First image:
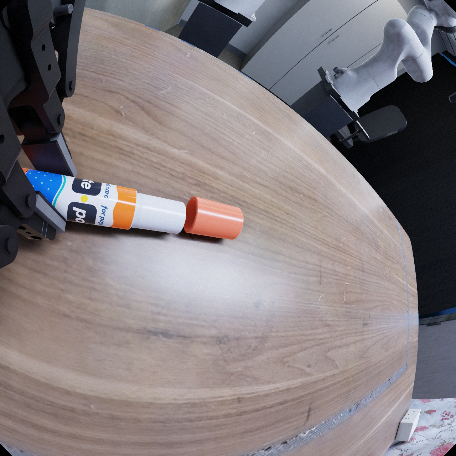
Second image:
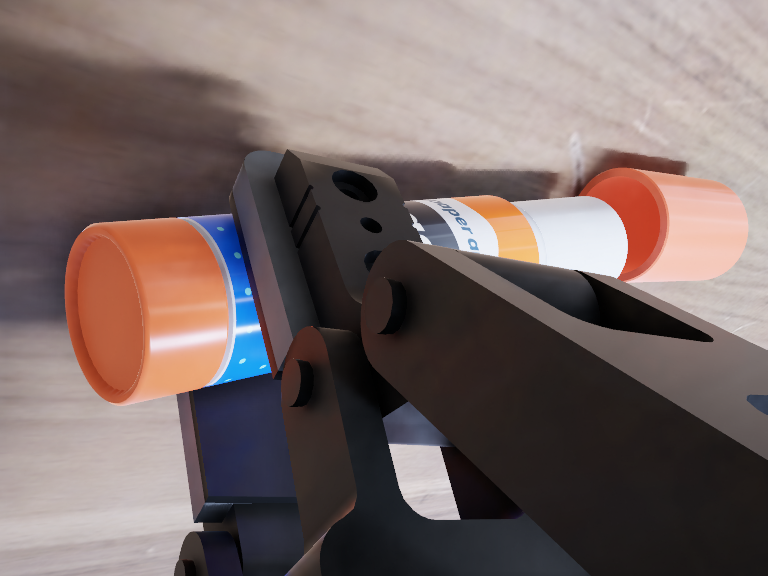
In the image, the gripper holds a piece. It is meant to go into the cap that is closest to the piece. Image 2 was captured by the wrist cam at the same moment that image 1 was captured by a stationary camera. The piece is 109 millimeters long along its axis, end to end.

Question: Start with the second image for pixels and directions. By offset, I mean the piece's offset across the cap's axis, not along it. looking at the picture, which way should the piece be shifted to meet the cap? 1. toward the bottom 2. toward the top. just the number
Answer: 2

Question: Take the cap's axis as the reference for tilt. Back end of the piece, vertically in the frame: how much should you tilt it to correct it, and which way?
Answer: 6°, up

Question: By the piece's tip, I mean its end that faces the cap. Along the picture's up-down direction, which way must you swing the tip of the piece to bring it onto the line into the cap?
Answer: Downward

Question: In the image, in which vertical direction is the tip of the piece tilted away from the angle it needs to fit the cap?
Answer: Up

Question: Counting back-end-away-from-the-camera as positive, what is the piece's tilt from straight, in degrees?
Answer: -2 degrees

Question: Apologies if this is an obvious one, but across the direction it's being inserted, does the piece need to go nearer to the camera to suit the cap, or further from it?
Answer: nearer

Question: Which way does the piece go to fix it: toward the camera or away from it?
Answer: Toward the camera, 2.1 mm.
